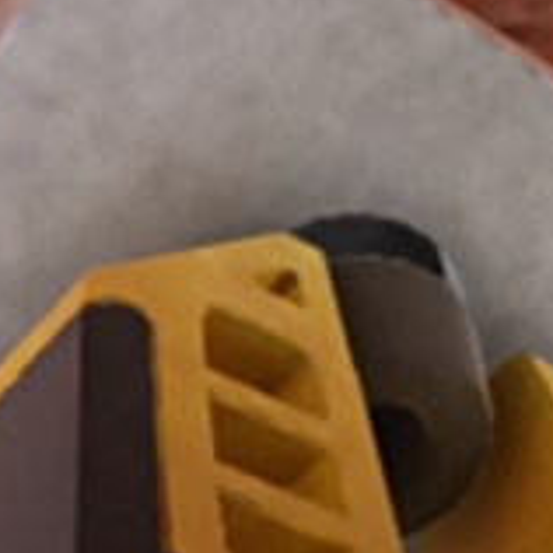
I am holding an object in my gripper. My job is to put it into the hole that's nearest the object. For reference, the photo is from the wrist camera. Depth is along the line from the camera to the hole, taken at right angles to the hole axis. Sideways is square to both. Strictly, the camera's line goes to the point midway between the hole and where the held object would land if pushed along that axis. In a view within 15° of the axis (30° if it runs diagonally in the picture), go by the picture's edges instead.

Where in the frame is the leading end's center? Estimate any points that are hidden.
(348, 355)
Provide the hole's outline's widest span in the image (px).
265 px
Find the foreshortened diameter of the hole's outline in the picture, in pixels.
234 px
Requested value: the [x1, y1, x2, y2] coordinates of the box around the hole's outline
[215, 214, 466, 458]
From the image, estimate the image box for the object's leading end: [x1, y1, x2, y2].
[220, 251, 471, 454]
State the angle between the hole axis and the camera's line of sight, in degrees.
28°
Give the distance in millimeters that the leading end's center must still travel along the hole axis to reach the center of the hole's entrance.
3.8 mm
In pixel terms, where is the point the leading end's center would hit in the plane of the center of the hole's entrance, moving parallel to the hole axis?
(340, 338)
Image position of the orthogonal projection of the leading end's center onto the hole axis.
(351, 354)
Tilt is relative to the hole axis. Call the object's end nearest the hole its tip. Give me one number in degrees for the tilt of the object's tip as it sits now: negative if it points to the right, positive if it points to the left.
-7°
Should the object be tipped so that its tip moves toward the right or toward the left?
Its tip should move toward the left.
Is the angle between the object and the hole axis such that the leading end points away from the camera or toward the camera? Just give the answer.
toward
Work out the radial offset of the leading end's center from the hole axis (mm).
0.3 mm
